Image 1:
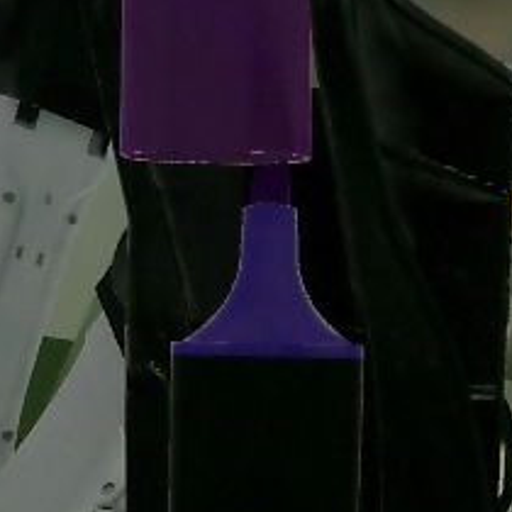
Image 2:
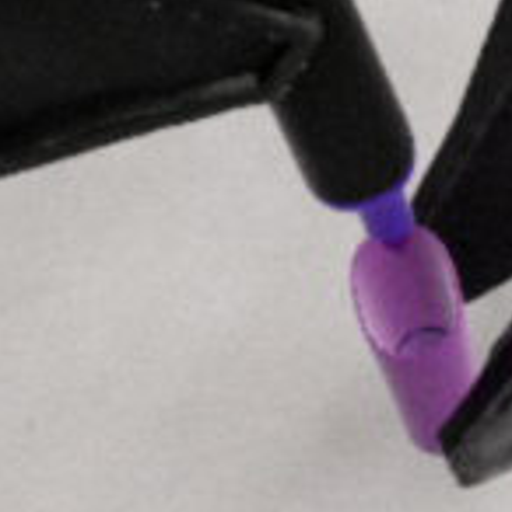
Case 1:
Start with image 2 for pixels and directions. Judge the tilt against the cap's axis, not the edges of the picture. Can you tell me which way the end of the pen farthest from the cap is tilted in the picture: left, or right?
Left
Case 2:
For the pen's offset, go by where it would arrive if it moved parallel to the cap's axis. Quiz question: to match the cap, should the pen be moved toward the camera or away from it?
Toward it
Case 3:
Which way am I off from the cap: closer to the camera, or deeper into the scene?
Deeper into the scene.
